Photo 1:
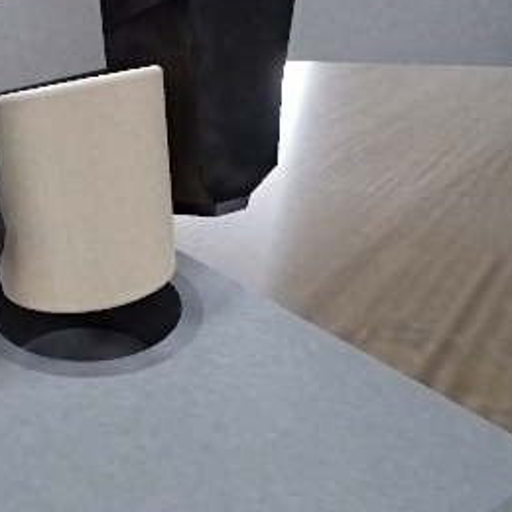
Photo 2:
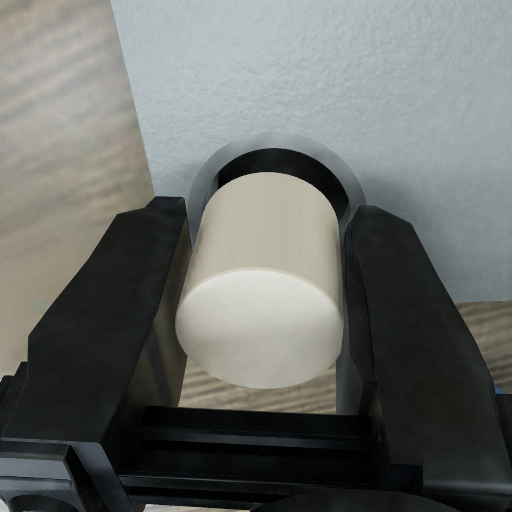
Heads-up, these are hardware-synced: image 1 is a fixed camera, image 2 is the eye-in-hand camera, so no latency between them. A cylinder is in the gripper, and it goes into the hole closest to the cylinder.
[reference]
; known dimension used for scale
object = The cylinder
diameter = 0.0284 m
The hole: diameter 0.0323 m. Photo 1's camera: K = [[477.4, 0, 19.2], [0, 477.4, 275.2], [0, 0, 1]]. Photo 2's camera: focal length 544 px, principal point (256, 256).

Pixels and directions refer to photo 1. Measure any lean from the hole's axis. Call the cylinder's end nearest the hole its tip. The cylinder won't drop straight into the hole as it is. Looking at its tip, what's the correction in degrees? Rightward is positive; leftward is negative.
-7°
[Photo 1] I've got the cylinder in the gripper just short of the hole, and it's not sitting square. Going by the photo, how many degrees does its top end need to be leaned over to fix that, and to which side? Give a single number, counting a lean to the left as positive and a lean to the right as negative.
-7°
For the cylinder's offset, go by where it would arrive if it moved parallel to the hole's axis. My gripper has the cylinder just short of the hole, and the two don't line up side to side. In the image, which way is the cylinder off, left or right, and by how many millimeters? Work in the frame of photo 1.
Right, 0.7 mm
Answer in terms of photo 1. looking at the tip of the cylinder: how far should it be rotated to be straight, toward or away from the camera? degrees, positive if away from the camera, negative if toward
+8°
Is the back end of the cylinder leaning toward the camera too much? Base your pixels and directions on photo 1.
No
